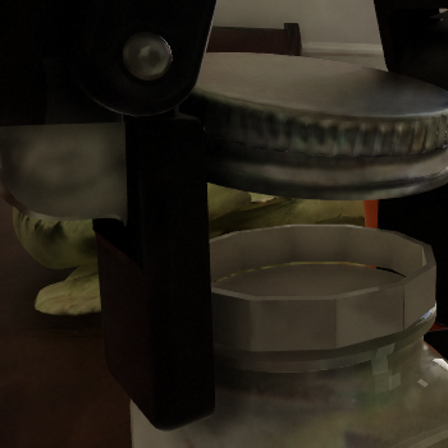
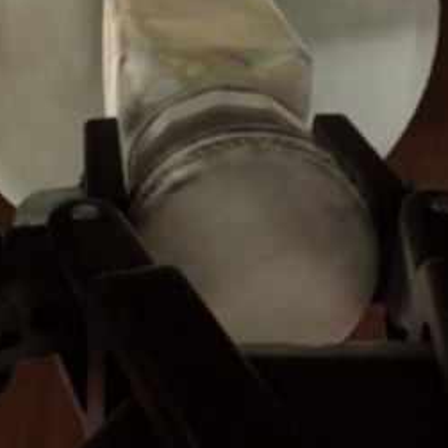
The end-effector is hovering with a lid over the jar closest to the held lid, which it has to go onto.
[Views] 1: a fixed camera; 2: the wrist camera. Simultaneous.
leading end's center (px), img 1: (308, 147)
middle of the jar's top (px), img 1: (309, 255)
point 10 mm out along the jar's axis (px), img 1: (308, 189)
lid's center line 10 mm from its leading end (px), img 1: (315, 80)
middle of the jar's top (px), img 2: (227, 192)
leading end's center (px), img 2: (241, 243)
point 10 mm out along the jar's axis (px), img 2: (236, 221)
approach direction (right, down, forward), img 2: [0.00, -0.42, 0.91]
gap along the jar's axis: 16.2 mm
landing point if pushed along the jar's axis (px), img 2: (226, 194)
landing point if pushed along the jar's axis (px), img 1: (309, 254)
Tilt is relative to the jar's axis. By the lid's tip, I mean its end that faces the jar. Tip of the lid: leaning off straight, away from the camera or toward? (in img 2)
Away
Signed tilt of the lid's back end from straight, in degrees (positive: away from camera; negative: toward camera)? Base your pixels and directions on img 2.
-10°
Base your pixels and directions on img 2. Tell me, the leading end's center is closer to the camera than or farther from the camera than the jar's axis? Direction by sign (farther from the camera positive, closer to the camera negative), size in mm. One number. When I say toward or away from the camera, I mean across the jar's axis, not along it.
0.3
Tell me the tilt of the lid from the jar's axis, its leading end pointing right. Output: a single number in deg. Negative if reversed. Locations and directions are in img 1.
-6
